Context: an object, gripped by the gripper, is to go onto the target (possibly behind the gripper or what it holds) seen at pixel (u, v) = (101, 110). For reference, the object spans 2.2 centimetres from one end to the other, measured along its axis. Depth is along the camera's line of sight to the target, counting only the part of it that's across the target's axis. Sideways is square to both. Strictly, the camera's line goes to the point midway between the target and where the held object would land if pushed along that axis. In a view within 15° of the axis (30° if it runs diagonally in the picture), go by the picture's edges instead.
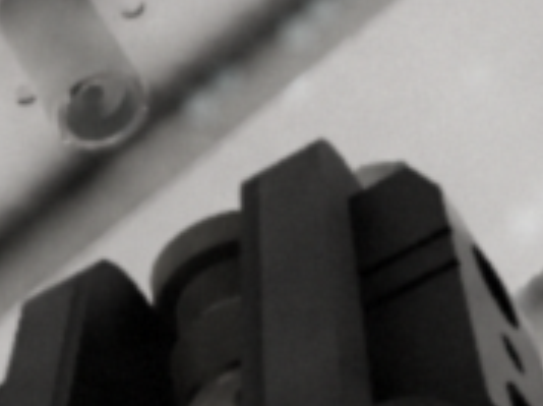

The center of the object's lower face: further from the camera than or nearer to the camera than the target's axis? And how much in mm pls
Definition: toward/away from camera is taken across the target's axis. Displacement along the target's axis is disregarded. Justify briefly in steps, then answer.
Leading end at (240, 270), target at (101, 110)
Gap along the axis ≈ 13.2 mm
Pushed straight on, it lands at (177, 173)
Its miss has a component of 93.5 px further from the camera
Scale that way ≈ 8.63 px/mm
Offset = 93.5 / 8.63 = 10.8 mm
=> 10.8 mm further
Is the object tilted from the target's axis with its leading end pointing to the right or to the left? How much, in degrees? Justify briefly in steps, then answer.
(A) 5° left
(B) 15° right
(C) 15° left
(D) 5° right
Leading end at (240, 270)
10 mm back along its center line: (259, 364)
If it were straight, that would be at (293, 353)
The difference has a component of 34.4 px to the left
At about 13.02 px/mm, that's 34.4 / 13.02 = 2.6 mm
Its tail end leans asin(2.6 / 10) = 15° that way, so its leading end points to the right
=> B
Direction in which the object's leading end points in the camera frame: [-0.14, -0.71, 0.69]
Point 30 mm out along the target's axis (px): (254, 359)
